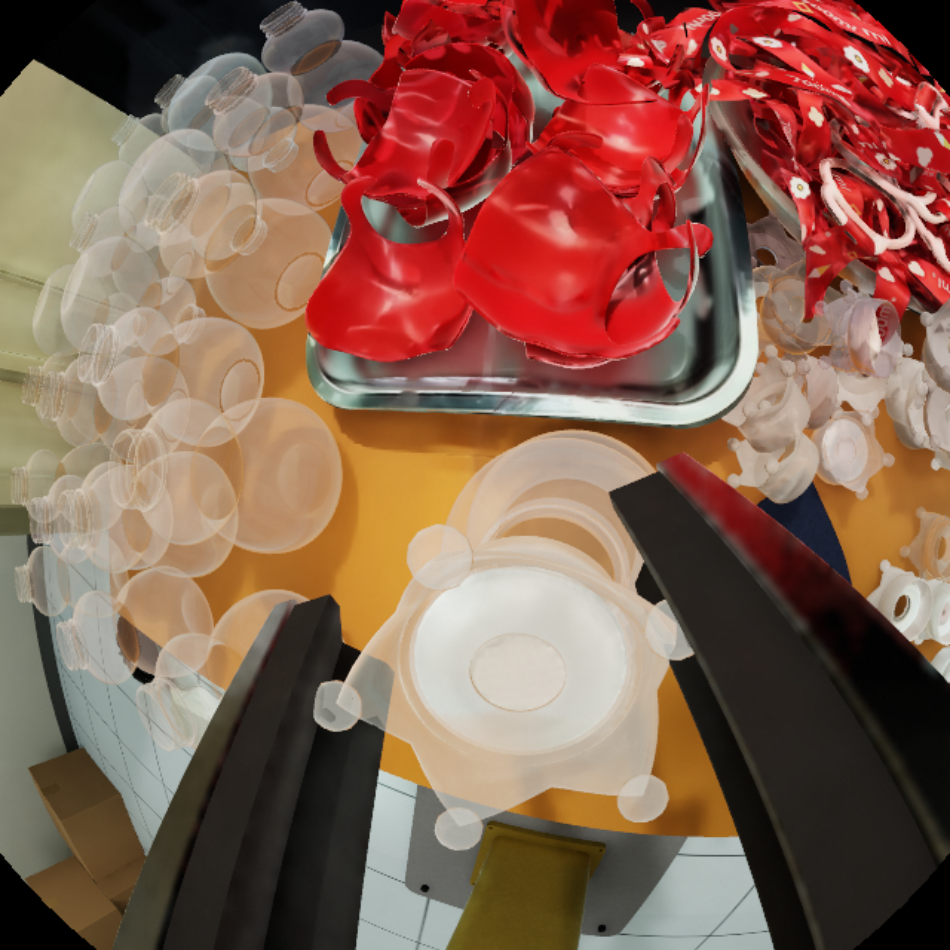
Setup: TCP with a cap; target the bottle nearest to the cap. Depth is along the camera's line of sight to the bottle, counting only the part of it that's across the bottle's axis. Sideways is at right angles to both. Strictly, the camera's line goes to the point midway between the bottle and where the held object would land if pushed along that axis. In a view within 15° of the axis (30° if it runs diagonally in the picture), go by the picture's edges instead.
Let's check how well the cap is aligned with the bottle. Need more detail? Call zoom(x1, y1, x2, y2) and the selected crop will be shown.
zoom(300, 410, 700, 810)
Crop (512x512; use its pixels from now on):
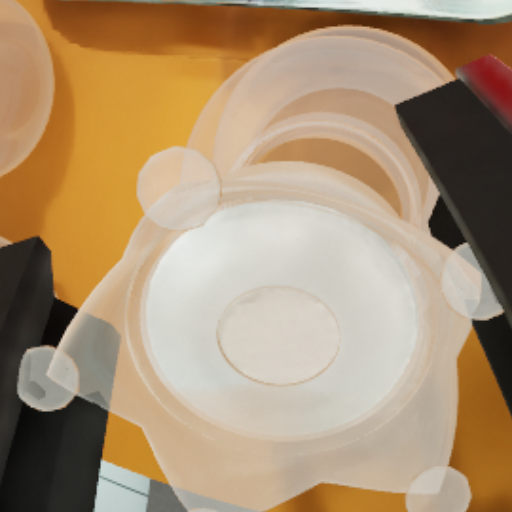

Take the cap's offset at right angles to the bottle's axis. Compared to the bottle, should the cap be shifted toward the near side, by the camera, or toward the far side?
Toward the near side, 4.6 mm.

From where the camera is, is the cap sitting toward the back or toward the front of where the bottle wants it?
back

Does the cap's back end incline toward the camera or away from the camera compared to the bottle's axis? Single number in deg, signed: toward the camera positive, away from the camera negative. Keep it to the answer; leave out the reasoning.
-2

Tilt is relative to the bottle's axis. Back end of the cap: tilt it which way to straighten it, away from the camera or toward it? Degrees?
Toward the camera, 2°

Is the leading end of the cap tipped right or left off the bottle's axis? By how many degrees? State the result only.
Left, 8 degrees

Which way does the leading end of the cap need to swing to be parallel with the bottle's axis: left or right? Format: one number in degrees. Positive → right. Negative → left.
8

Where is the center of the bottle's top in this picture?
(311, 229)

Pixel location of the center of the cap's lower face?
(286, 288)

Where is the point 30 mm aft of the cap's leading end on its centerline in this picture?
(263, 416)

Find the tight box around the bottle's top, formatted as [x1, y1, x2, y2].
[213, 127, 414, 323]

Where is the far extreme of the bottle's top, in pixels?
(267, 313)

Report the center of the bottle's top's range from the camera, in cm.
9.6 cm

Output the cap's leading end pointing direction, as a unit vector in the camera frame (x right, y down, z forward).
[0.18, -0.06, 0.98]

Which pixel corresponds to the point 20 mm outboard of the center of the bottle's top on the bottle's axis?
(293, 262)

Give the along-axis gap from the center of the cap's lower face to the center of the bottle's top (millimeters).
18.7 mm

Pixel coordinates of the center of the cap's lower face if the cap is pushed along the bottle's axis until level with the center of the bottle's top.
(304, 253)

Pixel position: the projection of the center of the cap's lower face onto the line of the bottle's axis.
(295, 259)

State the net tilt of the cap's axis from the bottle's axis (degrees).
8 degrees
